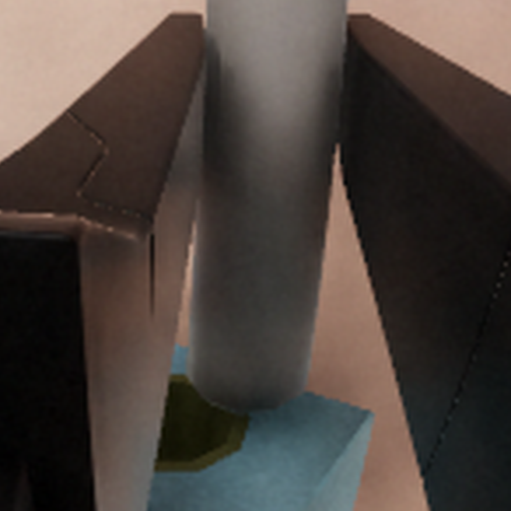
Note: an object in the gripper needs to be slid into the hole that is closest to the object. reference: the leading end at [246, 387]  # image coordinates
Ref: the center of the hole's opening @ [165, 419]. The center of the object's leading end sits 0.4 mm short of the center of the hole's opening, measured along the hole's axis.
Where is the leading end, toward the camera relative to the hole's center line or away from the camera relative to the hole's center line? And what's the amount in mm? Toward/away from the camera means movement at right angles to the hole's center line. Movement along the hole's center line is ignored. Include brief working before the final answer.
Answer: Leading end at [246, 387], hole at [165, 419]
Gap along the axis ≈ 0.4 mm
Pushed straight in, it lands at [246, 389]
Its miss has a component of 36.2 px away from the camera
Scale that way ≈ 4.4 px/mm
Offset = 36.2 / 4.4 = 8.2 mm
=> 8.2 mm away
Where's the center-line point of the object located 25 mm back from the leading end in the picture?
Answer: [261, 234]
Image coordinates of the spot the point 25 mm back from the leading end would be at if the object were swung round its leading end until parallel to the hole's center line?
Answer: [264, 234]
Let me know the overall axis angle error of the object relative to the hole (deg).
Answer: 1
